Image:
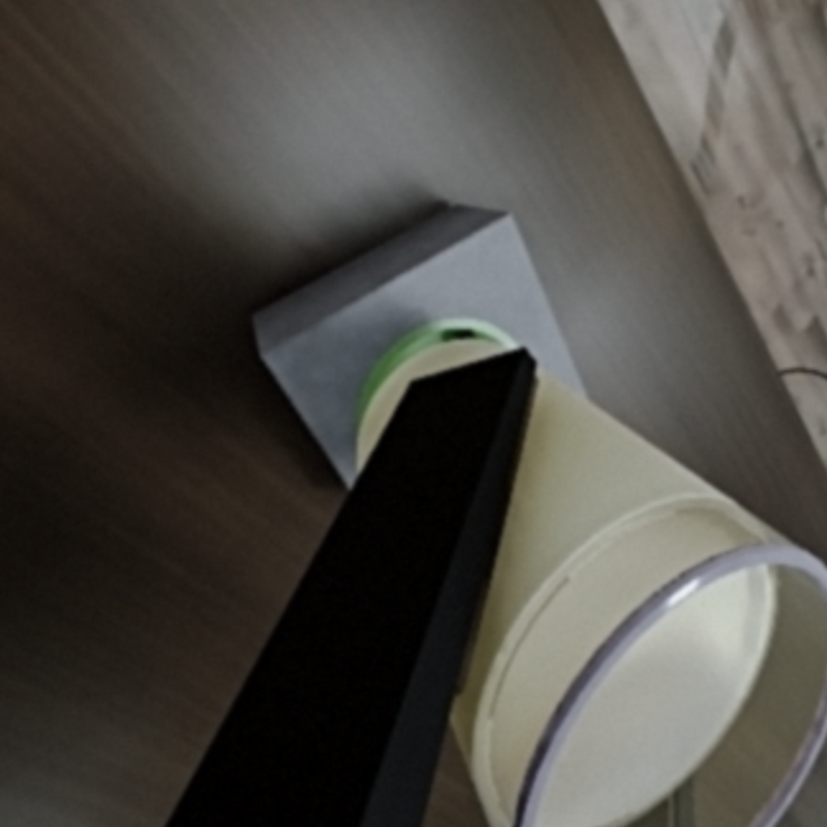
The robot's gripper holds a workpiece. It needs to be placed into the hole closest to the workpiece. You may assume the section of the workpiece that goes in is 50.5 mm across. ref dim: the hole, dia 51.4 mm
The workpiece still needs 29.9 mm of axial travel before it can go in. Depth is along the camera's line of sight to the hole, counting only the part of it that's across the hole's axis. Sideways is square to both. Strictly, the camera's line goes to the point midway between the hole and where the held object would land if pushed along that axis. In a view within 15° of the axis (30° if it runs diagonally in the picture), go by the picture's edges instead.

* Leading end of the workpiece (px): (455, 431)
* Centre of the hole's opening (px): (450, 408)
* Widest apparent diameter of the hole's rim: 170 px
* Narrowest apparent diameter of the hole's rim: 141 px
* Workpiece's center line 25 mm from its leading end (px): (497, 484)
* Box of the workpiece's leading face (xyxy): [356, 337, 541, 522]
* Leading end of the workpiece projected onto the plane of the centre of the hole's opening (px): (418, 389)
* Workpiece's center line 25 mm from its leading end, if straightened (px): (499, 482)
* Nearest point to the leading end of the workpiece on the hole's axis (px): (492, 452)

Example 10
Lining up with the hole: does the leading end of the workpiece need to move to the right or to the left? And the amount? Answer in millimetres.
Right, 3.2 mm

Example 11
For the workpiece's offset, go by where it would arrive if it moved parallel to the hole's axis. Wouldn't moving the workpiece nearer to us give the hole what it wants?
No

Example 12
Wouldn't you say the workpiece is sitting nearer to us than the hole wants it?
Yes
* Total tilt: 2 degrees
